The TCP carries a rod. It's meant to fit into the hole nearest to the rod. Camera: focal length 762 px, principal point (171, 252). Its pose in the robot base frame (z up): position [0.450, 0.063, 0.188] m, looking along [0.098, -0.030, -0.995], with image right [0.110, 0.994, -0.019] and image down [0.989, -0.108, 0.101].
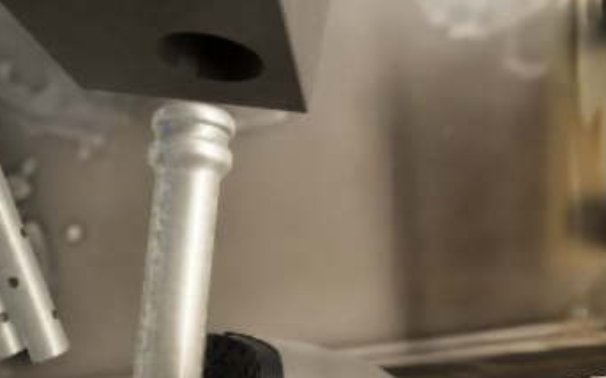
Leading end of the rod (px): (194, 115)
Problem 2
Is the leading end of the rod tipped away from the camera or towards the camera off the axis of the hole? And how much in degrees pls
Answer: Away, 1°
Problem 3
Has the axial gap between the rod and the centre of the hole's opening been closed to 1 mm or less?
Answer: No
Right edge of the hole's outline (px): (263, 70)
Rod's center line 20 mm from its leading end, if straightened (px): (171, 224)
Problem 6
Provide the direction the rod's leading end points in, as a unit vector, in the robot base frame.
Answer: [-0.95, 0.21, -0.25]
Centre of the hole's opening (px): (209, 58)
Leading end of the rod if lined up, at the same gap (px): (196, 117)
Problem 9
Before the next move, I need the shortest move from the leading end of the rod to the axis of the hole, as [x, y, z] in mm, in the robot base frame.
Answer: [0.3, 0.3, -0.6]
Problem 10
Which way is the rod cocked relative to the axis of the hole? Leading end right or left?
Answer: Left
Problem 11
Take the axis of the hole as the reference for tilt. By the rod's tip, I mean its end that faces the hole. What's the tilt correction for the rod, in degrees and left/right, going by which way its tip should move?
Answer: 6° right
